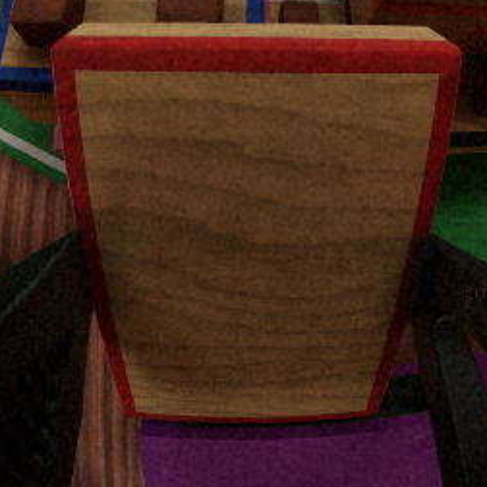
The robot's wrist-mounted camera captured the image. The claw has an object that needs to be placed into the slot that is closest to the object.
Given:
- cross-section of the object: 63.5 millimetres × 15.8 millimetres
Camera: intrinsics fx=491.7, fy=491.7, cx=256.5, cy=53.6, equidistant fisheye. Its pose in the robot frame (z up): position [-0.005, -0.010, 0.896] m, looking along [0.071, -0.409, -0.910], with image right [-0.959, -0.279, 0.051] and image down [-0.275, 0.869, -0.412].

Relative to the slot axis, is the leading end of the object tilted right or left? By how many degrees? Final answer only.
left, 1 deg

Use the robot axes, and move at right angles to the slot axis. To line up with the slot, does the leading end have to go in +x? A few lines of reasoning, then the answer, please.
Move right ≈ 17.9 mm, along [-0.97, -0.22, 0.12]
Move away from the camera ≈ 4.8 mm, along [-0.02, -0.44, -0.90]
x: 17.9 × -0.97 + 4.8 × -0.02 = -17.5 mm
=> no

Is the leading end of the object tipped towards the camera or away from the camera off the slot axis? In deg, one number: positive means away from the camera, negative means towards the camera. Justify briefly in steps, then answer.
If it were straight, the object would be seen about 49° from end-on
It's seen about 34° from end-on
Its rear end leans 49 - 34 = 15° towards the camera, so its leading end points away from the camera
=> +15

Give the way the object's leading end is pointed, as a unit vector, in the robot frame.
[-0.23, 0.73, -0.65]

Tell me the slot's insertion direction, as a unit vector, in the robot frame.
[-0.25, 0.87, -0.42]

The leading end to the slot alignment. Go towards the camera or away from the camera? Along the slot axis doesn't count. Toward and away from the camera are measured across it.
away

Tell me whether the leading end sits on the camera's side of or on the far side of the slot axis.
camera's side

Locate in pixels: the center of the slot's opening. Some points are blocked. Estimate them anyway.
(319, 403)

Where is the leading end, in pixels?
(250, 400)

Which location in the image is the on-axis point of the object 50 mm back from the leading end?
(253, 260)

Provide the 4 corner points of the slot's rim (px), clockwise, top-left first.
(198, 385), (423, 373), (443, 407), (195, 425)

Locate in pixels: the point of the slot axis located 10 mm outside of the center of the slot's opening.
(322, 375)

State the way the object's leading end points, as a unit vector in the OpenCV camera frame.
[-0.02, 0.96, 0.28]

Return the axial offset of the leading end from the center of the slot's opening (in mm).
4.0 mm

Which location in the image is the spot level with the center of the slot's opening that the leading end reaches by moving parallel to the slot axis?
(250, 411)
